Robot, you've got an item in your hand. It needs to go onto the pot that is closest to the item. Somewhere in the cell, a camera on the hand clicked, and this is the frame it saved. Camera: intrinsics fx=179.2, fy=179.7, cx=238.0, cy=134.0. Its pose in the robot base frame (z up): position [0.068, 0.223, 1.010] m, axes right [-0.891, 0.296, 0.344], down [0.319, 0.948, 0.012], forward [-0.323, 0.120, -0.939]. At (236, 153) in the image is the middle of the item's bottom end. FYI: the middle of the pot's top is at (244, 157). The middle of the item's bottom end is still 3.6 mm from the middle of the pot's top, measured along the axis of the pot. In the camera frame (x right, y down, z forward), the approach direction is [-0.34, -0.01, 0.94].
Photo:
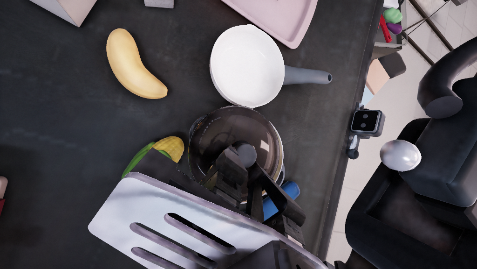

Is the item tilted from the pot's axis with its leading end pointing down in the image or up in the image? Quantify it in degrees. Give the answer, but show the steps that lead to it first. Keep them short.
Leading end at (236, 153)
20 mm back along its center line: (242, 154)
If it were straight, that would be at (242, 155)
The difference has a component of 0.5 px up in the image
At about 0.9 px/mm, that's 0.5 / 0.9 = 0.6 mm
Its tail end leans asin(0.6 / 20) = 2° that way, so its leading end points down in the image
So: 2 degrees down
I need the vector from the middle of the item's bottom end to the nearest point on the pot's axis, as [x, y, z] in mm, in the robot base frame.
[-8.7, 9.3, 0.0]
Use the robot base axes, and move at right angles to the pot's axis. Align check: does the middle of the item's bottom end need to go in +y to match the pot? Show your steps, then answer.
Move down in the image ≈ 1.9 mm, along [0.62, 0.79, 0.00]
Move away from the camera ≈ 12.7 mm, along [-0.79, 0.62, 0.00]
y: 1.9 × 0.79 + 12.7 × 0.62 = 9.4 mm
So: Yes
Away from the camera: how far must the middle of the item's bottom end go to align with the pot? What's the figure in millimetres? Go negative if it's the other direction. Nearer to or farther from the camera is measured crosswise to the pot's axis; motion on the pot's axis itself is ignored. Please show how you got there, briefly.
Leading end at (236, 153), pot at (244, 157)
Gap along the axis ≈ 3.6 mm
Pushed straight on, it lands at (235, 152)
Its miss has a component of 9.4 px towards the camera
Scale that way ≈ 0.75 px/mm
Offset = 9.4 / 0.75 = 12.5 mm
So: 12.5
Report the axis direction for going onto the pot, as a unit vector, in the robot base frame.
[0.00, 0.00, -1.00]
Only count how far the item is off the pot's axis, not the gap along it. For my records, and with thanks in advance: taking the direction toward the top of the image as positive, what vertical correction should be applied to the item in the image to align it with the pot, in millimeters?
-1.9 mm
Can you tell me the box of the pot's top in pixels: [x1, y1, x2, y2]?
[196, 110, 283, 203]
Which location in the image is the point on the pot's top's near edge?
(199, 142)
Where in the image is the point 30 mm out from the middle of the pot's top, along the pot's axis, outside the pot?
(254, 160)
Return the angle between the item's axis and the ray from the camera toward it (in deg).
20
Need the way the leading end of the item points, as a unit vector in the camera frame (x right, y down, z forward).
[-0.35, 0.02, 0.94]
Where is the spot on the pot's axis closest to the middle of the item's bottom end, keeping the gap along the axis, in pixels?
(245, 157)
